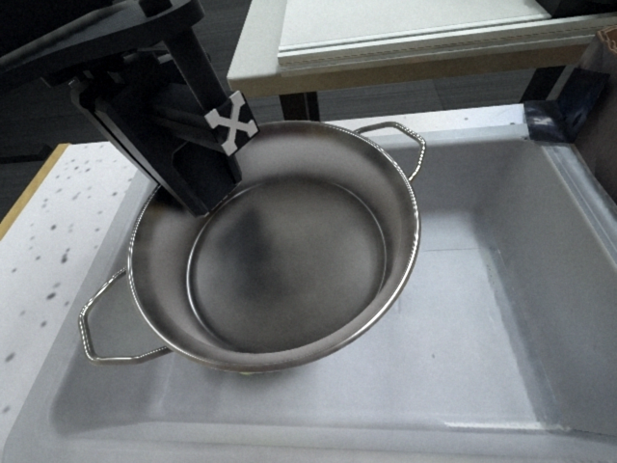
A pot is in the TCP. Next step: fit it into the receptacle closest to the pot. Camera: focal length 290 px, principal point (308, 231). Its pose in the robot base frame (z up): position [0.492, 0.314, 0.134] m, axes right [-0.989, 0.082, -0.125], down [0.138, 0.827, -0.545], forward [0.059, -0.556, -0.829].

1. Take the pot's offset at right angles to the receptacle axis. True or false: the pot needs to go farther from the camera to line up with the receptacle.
True
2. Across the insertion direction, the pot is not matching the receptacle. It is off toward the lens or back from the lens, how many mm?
Toward the lens, 8.8 mm.
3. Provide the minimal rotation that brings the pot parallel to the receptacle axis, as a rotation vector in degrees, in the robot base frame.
[0, 0, 0]
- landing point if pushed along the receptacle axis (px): (296, 282)
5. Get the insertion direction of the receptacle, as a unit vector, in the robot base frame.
[0.00, 0.00, -1.00]
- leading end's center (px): (285, 253)
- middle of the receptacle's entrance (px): (334, 257)
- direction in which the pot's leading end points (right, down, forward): [0.13, 0.54, 0.83]
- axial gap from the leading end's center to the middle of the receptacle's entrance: 29.6 mm
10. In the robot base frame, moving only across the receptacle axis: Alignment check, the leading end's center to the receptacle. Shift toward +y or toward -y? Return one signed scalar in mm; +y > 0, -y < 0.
-11.2
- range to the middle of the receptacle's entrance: 14.8 cm
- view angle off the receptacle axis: 28 degrees
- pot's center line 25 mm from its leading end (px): (270, 217)
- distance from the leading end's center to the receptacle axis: 22.8 mm
